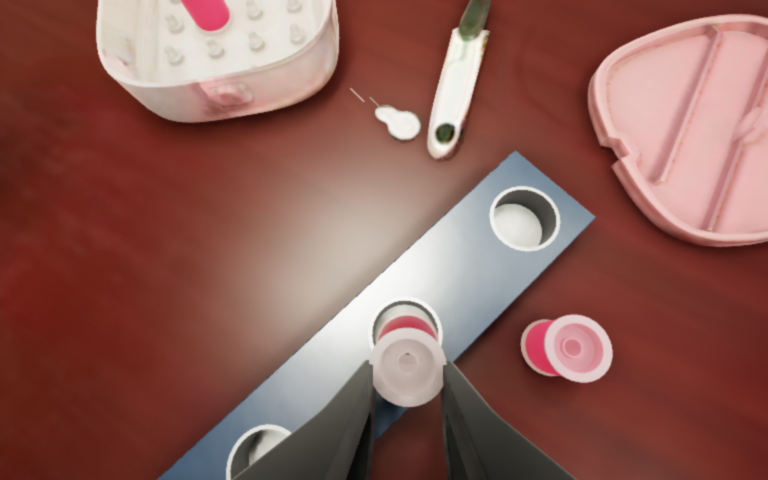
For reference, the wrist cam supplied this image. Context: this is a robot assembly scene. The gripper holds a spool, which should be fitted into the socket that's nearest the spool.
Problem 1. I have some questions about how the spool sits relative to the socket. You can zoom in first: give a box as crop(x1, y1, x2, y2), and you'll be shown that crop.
crop(350, 270, 490, 410)
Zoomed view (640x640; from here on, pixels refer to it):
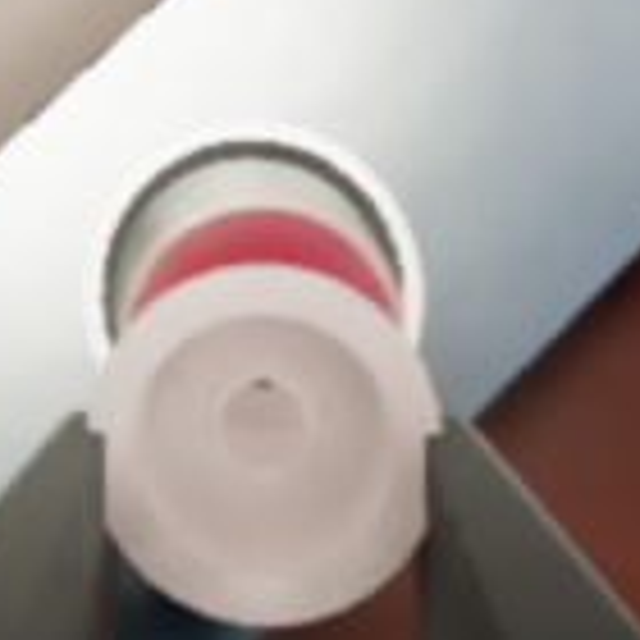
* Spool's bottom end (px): (262, 328)
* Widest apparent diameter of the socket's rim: 315 px
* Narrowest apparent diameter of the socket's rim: 302 px
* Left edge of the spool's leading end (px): (120, 327)
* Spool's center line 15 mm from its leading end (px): (263, 386)
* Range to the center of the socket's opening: 14.2 cm
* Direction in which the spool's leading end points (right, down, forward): [0.06, 0.01, 1.00]
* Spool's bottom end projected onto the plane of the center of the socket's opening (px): (261, 328)

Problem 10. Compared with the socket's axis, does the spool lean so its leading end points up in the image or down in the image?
Up

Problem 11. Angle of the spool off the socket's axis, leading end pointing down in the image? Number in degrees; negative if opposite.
-16

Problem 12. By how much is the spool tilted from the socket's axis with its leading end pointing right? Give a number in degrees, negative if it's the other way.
1

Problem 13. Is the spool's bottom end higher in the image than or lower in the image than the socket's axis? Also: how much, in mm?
3.0 mm lower

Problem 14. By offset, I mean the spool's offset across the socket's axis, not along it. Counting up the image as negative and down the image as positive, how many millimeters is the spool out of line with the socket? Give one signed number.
+3.0 mm
